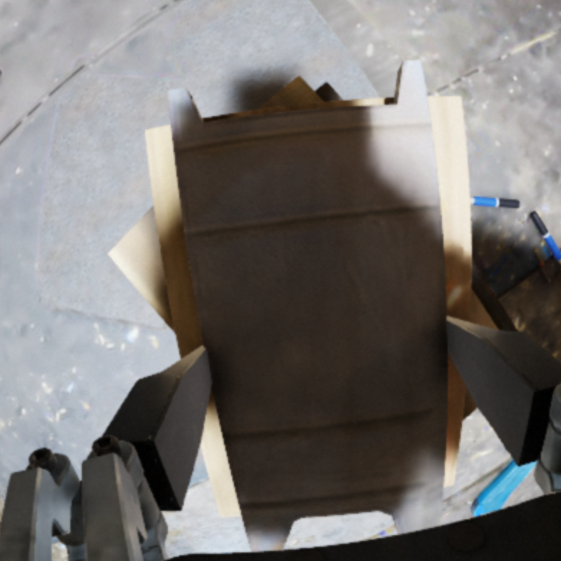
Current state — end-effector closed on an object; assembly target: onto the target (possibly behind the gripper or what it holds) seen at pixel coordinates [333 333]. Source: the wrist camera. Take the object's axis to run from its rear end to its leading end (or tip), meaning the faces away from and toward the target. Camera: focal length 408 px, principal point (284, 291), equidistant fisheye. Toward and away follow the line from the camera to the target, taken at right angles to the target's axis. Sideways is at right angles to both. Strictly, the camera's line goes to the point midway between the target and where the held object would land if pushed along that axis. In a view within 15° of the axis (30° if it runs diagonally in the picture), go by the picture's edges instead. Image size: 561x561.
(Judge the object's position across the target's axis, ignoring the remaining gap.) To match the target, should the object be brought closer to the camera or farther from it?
Farther

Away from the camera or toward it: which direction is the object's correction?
Away from the camera.

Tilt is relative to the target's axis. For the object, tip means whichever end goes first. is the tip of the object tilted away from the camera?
yes

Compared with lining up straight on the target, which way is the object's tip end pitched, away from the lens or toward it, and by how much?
Away from the lens, 7.4°

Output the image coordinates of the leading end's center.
(332, 331)

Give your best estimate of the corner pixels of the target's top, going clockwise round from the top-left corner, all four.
(143, 128), (459, 94), (469, 484), (218, 518)

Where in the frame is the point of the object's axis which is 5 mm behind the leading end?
(333, 334)

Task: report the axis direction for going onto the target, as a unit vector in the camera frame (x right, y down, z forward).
[0.01, -0.19, 0.98]

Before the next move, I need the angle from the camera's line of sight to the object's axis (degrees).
10.6°

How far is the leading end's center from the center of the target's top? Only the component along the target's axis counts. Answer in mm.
21 mm

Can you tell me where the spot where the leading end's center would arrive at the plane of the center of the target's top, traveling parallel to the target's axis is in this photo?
(326, 315)
